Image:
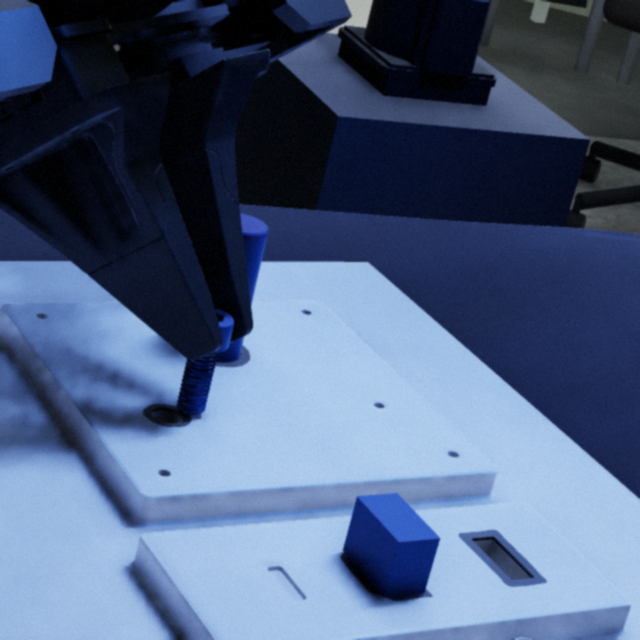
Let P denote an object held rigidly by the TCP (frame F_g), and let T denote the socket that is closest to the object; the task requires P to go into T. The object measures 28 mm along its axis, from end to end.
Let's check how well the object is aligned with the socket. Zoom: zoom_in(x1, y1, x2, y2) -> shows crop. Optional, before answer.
zoom_in(150, 330, 290, 470)
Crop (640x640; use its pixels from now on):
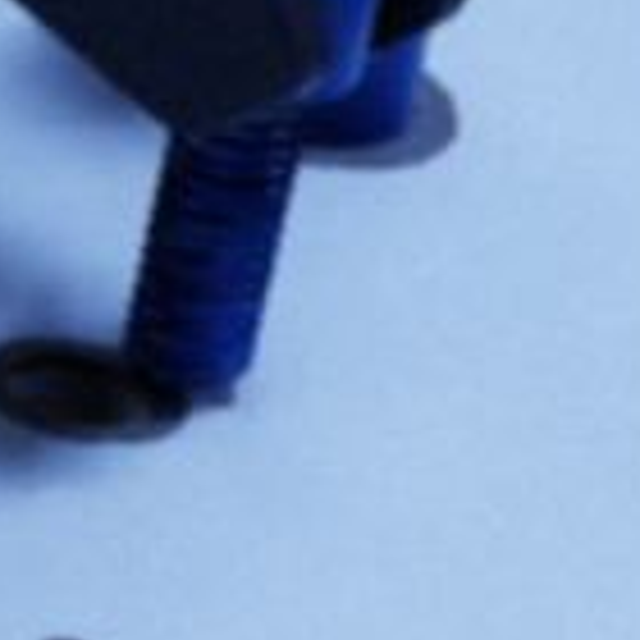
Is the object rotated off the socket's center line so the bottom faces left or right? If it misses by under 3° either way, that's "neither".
neither
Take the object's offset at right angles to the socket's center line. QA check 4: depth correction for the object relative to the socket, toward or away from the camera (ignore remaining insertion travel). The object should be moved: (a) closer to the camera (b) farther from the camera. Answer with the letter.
a
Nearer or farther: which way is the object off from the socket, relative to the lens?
Farther
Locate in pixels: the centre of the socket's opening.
[79, 389]
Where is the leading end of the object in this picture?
[185, 357]
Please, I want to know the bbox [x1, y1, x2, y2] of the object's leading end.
[119, 325, 251, 390]
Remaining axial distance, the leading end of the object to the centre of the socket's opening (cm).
0.11 cm
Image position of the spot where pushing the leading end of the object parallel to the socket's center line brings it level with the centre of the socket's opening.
[182, 373]
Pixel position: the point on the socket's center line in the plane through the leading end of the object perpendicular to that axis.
[83, 373]
